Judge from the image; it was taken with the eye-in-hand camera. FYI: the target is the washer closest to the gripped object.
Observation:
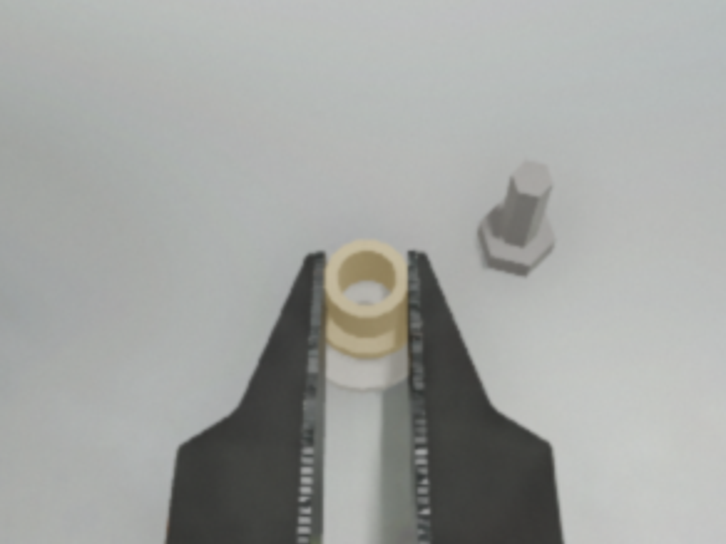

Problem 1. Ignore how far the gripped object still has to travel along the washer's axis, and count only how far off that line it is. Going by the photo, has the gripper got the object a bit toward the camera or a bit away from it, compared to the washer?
A bit away from the camera, 2.2 mm.
